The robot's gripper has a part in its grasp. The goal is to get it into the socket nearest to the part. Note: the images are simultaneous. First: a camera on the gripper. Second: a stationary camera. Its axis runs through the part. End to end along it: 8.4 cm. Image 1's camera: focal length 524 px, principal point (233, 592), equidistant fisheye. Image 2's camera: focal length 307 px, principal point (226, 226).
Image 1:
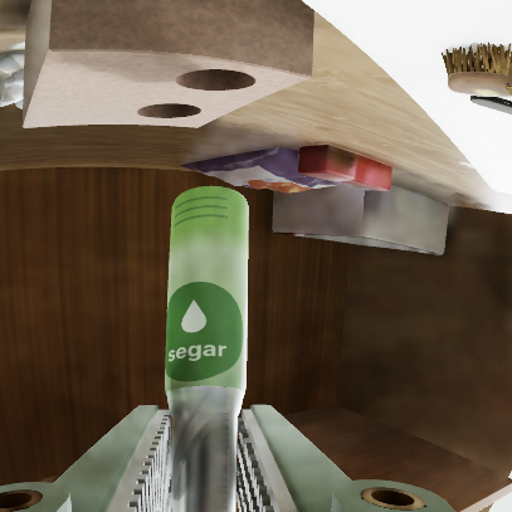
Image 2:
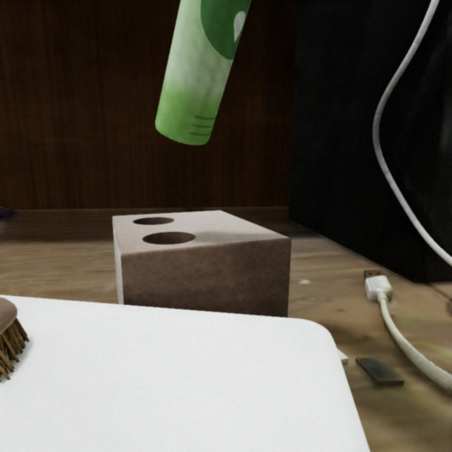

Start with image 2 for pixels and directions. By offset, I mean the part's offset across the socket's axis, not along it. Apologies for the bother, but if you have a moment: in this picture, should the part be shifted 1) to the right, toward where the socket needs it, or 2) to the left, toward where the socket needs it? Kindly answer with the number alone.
2
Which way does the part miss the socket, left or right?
right
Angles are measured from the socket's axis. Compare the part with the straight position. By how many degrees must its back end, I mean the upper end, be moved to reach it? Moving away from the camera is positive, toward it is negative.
+23°
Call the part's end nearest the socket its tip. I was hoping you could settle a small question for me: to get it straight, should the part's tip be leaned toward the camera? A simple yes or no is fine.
Yes
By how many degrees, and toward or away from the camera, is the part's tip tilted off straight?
23 degrees, away from the camera.
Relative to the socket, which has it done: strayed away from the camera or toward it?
toward
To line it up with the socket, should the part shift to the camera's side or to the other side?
the other side
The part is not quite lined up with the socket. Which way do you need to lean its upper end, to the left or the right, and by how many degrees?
To the left, 14°
